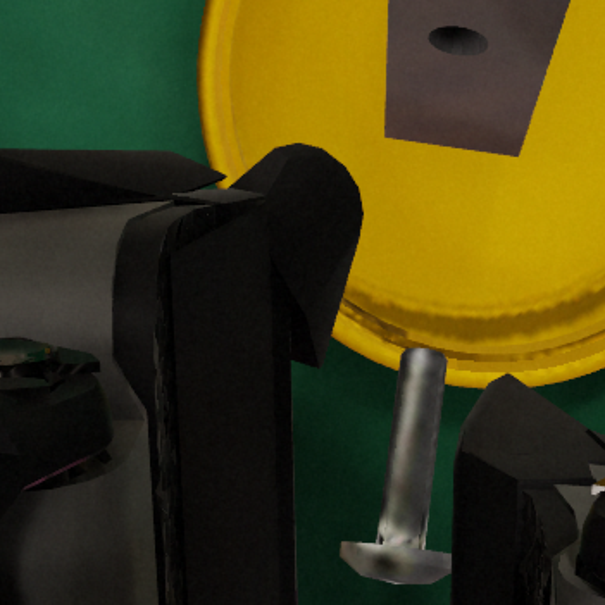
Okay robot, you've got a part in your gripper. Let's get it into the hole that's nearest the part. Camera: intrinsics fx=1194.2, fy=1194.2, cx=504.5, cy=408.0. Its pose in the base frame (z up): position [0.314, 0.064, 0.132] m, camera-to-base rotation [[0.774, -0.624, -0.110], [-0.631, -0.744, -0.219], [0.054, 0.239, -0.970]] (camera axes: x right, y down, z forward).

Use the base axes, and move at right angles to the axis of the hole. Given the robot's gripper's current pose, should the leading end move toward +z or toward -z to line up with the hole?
+z
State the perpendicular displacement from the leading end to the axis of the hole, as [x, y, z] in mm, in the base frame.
[0.1, 0.8, 1.4]
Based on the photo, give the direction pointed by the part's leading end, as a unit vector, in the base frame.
[0.68, 0.62, -0.39]
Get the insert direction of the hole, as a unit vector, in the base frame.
[0.68, 0.62, -0.39]
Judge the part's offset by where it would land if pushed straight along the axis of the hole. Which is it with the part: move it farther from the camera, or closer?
Move it closer to the camera, 1.6 mm.
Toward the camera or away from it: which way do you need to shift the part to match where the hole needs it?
Toward
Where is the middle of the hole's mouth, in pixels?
(458, 41)
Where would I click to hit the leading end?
(424, 352)
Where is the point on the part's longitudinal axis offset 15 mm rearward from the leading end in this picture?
(406, 499)
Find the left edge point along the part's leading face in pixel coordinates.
(401, 349)
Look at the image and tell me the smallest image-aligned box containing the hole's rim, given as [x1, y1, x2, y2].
[428, 26, 488, 55]
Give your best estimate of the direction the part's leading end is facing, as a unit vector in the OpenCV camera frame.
[0.11, -0.98, 0.16]
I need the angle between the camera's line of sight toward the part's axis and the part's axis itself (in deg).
78
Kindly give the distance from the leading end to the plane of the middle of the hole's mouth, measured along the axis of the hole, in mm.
33.0
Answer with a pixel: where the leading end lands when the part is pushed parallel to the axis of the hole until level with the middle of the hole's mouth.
(462, 48)
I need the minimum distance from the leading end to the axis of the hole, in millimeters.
1.6
